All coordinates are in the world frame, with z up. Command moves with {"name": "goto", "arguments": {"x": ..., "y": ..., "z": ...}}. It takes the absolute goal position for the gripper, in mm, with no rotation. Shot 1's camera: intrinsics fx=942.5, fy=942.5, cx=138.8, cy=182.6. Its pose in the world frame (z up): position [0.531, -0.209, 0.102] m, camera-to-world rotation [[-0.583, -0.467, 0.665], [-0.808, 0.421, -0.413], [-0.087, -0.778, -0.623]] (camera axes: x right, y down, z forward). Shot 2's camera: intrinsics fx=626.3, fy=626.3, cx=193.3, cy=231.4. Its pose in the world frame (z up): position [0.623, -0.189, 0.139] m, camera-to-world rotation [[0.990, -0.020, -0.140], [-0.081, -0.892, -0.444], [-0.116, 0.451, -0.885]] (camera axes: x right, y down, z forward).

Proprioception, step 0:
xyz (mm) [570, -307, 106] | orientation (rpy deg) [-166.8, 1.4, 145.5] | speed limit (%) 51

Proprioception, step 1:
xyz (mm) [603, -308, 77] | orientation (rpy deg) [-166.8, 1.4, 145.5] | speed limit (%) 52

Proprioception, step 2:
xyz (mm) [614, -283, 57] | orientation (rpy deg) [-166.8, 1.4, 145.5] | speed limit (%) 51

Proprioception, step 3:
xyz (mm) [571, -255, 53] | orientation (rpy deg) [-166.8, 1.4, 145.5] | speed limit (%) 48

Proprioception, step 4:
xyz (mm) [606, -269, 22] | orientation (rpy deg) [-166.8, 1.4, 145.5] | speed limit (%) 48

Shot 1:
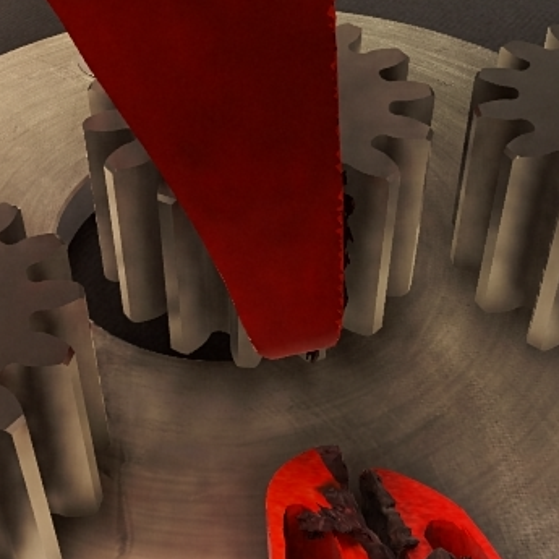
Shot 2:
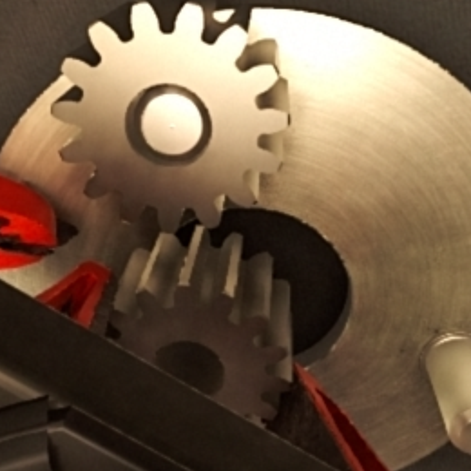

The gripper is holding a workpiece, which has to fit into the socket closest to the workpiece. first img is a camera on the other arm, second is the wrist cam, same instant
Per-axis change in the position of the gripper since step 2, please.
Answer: [-8, 14, -35]
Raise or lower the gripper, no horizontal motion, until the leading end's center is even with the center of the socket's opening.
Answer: {"name": "goto", "arguments": {"x": 606, "y": -269, "z": 18}}
